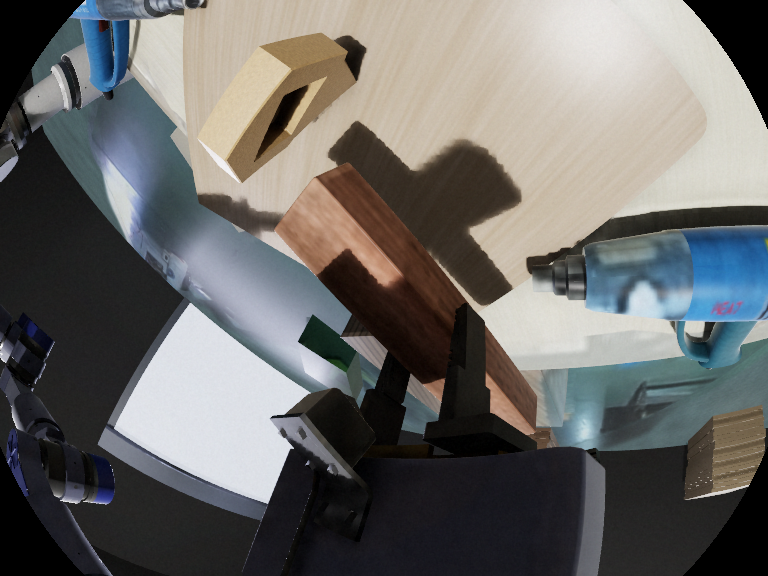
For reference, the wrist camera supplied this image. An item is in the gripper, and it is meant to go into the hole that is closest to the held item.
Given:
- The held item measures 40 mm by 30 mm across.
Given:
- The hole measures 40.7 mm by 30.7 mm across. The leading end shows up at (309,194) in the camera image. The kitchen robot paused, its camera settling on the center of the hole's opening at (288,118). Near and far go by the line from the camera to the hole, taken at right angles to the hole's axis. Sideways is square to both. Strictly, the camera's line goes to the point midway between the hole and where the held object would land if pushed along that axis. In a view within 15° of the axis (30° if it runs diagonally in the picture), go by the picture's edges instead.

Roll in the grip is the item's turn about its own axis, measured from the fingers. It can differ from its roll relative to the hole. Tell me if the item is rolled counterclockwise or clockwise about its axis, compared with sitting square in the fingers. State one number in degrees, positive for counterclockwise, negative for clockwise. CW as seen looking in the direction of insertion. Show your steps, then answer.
Across its leading end, its midline runs from (290,218) to (332,167)
Square in the fingers, that would run from (291,218) to (332,167)
So it's rolled about 2° clockwise
=> -2
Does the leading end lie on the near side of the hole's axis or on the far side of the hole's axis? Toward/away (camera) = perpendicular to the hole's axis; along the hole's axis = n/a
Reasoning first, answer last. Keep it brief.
Leading end at (309,194), hole at (288,118)
Gap along the axis ≈ 30.1 mm
Pushed straight in, it lands at (264,157)
Its miss has a component of 7.0 px to the far side
Scale that way ≈ 0.57 px/mm
Offset = 7.0 / 0.57 = 12.3 mm
=> far side
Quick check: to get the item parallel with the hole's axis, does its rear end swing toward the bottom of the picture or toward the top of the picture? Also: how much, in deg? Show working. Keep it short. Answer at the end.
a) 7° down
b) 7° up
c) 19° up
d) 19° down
Leading end at (309,194)
50 mm back along its center line: (378,270)
If it were straight, that would be at (384,259)
The difference has a component of 11.5 px toward the bottom of the picture
At about 1.98 px/mm, that's 11.5 / 1.98 = 5.8 mm
Its rear end leans asin(5.8 / 50) = 7° that way, so its leading end points toward the top of the picture
=> b
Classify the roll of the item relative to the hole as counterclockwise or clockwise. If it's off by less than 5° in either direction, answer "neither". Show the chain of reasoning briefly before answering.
Across its leading end, its midline runs from (290,218) to (332,167)
Matched to the hole, that would run from (295,215) to (327,170)
So it's rolled about 12° clockwise
=> clockwise
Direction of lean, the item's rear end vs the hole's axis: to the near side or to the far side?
near side
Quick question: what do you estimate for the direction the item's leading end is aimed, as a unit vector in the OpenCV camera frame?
[-0.66, -0.72, -0.22]
